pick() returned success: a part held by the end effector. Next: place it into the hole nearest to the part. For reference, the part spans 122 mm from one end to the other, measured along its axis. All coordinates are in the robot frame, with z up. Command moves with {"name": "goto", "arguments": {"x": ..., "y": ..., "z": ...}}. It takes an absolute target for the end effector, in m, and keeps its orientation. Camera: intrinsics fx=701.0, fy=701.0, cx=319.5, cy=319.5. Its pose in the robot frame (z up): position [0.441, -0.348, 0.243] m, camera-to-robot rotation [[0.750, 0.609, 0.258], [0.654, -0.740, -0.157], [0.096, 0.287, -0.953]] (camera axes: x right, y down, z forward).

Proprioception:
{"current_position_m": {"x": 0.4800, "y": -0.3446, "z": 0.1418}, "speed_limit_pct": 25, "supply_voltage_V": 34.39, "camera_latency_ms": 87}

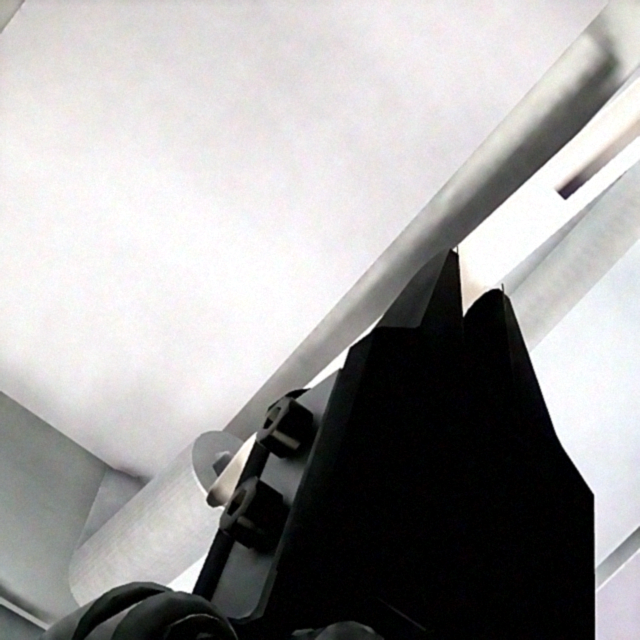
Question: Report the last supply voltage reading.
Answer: 34.39 V

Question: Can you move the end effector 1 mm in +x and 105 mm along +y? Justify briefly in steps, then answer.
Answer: Now at {"x": 0.4800, "y": -0.3446, "z": 0.1418}
Move by {"x": 0.0010, "y": 0.1050, "z": 0.0000}
x: 0.4800 + 0.0010 = 0.4810
y: -0.3446 + 0.1050 = -0.2396
z: 0.1418 + 0.0000 = 0.1418
=> {"name": "goto", "arguments": {"x": 0.4810, "y": -0.2396, "z": 0.1418}}
